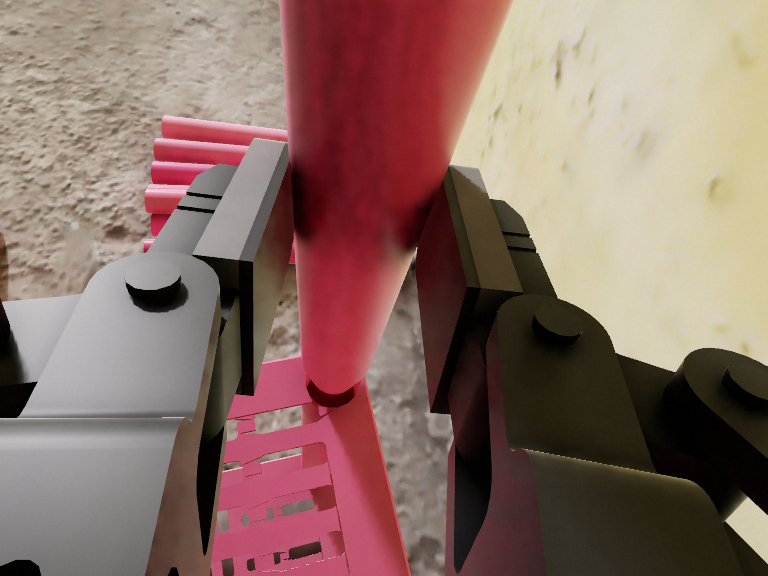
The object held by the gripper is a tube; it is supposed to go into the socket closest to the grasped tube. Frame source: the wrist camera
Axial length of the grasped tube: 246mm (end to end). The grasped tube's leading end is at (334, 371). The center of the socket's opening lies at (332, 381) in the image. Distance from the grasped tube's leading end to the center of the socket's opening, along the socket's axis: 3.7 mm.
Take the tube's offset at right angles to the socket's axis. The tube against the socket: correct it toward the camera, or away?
toward the camera
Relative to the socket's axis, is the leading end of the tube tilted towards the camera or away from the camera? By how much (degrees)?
Away, 3°
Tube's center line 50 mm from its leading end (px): (340, 332)
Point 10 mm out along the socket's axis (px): (334, 373)
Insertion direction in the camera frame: [-0.14, 0.43, 0.89]
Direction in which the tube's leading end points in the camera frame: [-0.12, 0.39, 0.91]
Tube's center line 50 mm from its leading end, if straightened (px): (342, 324)
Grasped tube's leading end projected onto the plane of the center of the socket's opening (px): (333, 374)
